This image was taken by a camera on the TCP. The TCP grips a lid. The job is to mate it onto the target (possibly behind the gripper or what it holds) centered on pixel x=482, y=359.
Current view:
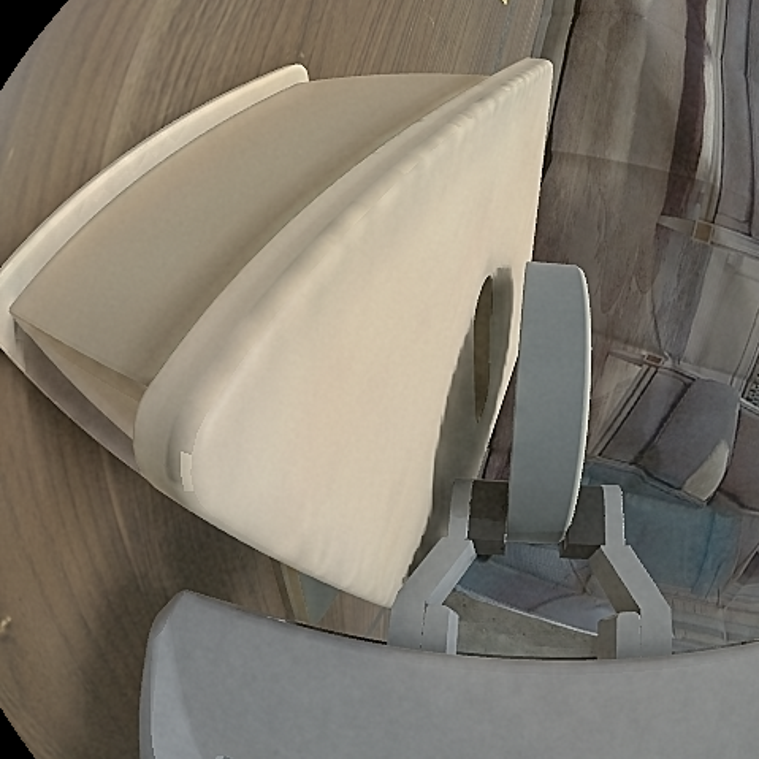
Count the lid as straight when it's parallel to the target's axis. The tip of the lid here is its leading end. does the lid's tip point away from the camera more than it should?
no
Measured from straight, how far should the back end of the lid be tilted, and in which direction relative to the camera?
4°, toward the camera
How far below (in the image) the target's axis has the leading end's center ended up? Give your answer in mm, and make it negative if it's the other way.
+10.0
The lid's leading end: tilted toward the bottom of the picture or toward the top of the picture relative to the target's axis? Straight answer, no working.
down
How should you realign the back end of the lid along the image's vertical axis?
Tilt it down
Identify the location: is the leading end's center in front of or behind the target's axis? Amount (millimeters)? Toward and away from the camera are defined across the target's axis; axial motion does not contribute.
Unclear from this view: somewhere between 5.0 mm behind and 16.0 mm behind. A closer look or another angle would help.
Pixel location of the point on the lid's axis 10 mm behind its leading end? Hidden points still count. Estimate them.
[548, 403]
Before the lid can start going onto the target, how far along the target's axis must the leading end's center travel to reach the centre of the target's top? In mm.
12.7 mm
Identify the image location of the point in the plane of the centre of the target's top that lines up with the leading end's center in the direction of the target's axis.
[478, 391]
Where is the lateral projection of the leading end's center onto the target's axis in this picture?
[523, 369]
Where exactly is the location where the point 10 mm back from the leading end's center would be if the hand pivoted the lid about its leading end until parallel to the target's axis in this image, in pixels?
[548, 409]
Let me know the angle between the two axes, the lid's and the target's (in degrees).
11
